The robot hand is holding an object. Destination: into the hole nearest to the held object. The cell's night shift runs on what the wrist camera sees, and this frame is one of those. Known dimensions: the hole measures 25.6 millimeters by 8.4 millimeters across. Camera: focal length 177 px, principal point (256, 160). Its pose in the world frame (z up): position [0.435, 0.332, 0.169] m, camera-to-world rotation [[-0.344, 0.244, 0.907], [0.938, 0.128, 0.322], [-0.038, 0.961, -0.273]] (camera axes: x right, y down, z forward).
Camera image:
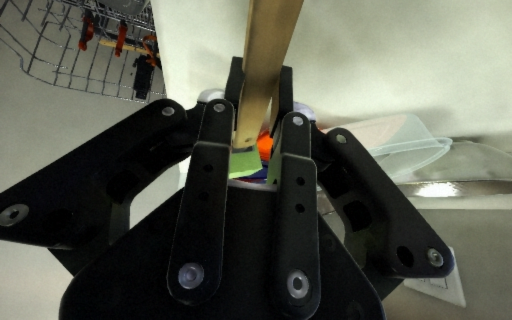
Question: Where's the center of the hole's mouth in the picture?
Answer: (241, 148)
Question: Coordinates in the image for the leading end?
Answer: (243, 144)
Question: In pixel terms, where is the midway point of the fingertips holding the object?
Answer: (259, 77)
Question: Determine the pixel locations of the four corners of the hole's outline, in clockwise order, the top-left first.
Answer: (229, 146), (251, 143), (252, 150), (230, 153)
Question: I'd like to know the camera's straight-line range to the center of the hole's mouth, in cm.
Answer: 19.4 cm
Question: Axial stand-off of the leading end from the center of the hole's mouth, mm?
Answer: Can't tell exactly from this far: roughly 4 to 24 mm. A closer look would help.
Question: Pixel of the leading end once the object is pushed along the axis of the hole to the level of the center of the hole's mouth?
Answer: (241, 147)
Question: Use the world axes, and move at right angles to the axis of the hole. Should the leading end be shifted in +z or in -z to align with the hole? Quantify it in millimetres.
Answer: 0.9 mm +z
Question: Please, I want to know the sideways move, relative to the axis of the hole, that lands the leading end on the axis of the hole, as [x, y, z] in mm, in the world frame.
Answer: [0.0, 0.2, 0.9]
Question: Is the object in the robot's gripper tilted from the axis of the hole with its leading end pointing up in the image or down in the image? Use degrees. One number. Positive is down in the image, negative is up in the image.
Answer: 4
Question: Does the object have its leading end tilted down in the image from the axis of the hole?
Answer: Yes
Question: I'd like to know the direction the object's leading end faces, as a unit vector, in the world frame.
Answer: [0.98, 0.19, 0.06]
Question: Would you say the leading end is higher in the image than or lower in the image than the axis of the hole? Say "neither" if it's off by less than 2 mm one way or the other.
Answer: neither
